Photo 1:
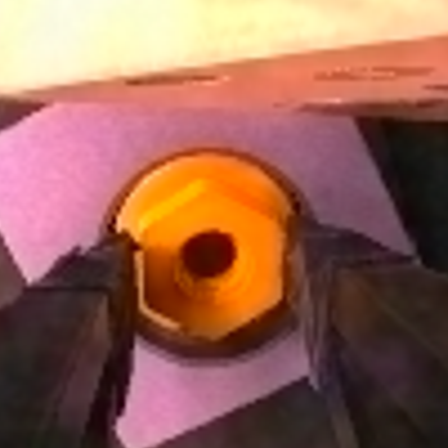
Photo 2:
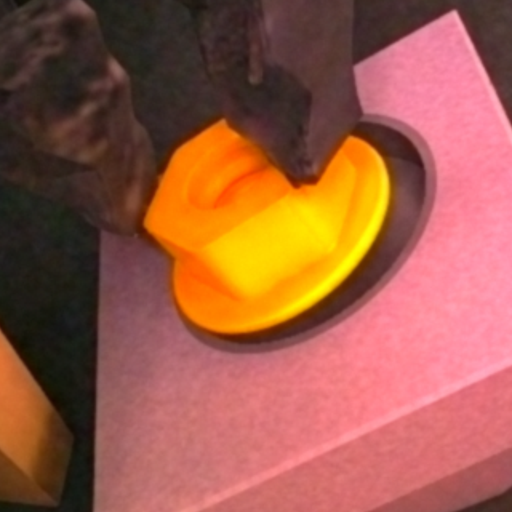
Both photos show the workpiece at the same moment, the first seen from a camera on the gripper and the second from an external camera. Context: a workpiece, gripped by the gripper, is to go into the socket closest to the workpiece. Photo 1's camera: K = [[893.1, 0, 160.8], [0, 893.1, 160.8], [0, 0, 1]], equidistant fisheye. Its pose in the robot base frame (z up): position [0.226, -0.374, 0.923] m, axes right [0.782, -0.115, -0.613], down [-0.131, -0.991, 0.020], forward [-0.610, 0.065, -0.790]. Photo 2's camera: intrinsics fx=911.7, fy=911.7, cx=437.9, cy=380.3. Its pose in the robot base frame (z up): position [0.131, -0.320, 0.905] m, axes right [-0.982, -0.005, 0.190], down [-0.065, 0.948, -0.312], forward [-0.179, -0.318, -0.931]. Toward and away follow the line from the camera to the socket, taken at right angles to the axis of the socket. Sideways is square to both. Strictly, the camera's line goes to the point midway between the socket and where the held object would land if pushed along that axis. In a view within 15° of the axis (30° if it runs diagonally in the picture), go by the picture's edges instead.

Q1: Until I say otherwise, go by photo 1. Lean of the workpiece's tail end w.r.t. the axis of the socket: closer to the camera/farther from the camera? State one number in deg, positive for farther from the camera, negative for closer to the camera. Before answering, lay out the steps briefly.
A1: Leading end at [207, 245]
10 mm back along its center line: [211, 262]
If it were straight, that would be at [210, 261]
The difference has a component of 1.2 px farther from the camera
At about 5.53 px/mm, that's 1.2 / 5.53 = 0.2 mm
Its tail end leans asin(0.2 / 10) = 1° that way, so its leading end points closer to the camera
Answer: 1

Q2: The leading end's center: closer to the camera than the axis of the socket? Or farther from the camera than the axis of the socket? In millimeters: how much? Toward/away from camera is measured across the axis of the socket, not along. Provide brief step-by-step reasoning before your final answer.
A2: Photo 1: leading end at [207, 245], socket at [210, 262]
Photo 2: leading end at [282, 233], socket at [299, 225]
Let g be the gap along the axis, d the offset away from photo 1's camera, and s the offset to the right in photo 1
s ≈ 0.0 mm
In photo 1 it looks -3.1 mm out along the axis: 0.29 g + 0.96 d = -3.1
In photo 2 it looks 0.6 mm out along the axis: 0.81 g + 0.48 d + 0.35 s = 0.6
Solving: g = 3.2 mm, d = -4.2 mm
Answer: closer, 4.2 mm

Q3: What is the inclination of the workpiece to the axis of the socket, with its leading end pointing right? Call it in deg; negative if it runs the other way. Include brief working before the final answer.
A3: Leading end at [207, 245]
10 mm back along its center line: [211, 262]
If it were straight, that would be at [210, 261]
The difference has a component of 1.0 px right
At about 5.8 px/mm, that's 1.0 / 5.8 = 0.2 mm
Its tail end leans asin(0.2 / 10) = 1° that way, so its leading end points left
Answer: -1
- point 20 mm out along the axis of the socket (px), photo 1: [215, 296]
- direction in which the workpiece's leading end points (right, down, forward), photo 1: [-0.01, -0.20, 0.98]
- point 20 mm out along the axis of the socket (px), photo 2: [216, 125]
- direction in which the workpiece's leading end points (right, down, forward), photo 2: [0.42, 0.52, 0.74]
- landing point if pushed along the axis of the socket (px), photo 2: [294, 248]
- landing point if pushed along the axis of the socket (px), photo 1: [206, 240]

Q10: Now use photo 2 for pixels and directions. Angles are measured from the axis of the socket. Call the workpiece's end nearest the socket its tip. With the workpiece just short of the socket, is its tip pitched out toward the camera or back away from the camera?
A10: Out toward the camera

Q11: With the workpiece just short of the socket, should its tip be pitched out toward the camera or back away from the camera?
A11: Back away from the camera

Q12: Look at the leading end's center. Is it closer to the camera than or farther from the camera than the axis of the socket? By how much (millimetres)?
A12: closer, 3.3 mm
